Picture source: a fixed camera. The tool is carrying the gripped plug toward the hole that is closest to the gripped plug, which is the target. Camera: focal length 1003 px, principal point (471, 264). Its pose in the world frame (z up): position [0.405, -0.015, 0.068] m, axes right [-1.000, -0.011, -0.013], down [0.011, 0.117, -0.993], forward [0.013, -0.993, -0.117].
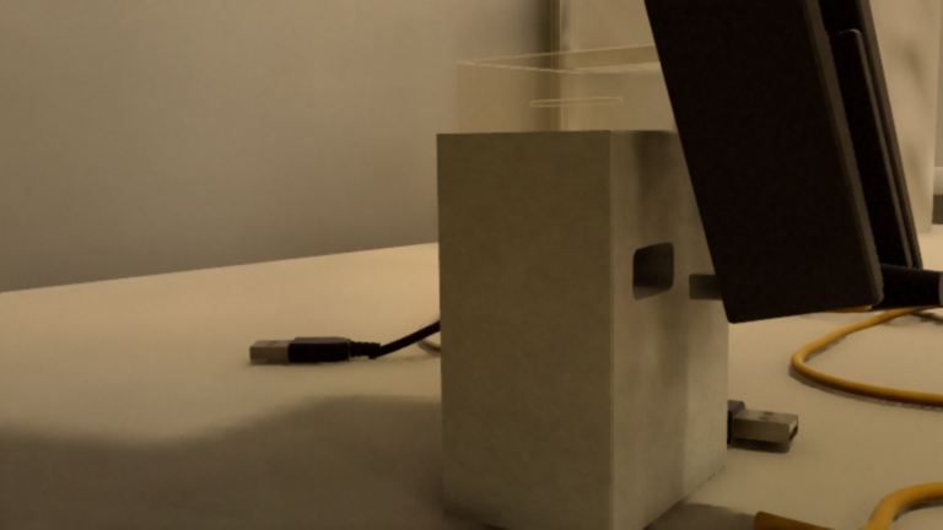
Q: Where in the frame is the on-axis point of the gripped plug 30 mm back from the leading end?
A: (880, 287)

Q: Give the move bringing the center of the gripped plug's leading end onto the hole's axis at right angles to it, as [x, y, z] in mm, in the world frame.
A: [2.9, 4.4, 2.6]

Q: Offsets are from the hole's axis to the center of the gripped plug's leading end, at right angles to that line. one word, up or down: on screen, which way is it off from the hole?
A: down

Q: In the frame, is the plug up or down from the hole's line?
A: It's down from the line in the frame.

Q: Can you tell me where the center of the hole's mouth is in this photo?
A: (654, 270)

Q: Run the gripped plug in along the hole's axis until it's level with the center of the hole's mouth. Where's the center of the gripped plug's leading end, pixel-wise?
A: (665, 281)

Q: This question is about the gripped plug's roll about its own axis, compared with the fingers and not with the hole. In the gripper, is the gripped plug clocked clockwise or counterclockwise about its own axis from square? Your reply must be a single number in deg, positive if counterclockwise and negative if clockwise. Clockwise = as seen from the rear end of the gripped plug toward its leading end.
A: -6

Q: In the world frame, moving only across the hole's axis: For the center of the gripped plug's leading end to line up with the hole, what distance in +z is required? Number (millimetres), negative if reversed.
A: 2.6

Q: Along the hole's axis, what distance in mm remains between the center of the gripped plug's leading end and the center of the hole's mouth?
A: 6.9 mm

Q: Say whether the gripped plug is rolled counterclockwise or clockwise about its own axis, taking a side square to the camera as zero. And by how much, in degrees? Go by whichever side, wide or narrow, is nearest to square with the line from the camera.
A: counterclockwise, 6 deg

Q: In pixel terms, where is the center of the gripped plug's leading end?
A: (702, 284)

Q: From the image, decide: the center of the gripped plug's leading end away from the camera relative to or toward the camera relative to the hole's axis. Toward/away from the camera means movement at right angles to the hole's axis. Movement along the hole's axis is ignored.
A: away

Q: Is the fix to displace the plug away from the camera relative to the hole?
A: No

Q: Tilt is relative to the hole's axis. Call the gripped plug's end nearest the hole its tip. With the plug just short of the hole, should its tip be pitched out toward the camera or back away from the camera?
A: Out toward the camera

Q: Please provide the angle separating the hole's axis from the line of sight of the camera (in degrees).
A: 67 deg

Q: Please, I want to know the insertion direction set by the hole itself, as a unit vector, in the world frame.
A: [0.84, -0.55, 0.00]

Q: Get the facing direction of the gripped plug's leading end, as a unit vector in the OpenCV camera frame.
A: [-0.81, -0.01, 0.59]

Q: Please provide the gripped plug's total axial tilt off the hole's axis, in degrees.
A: 3 deg
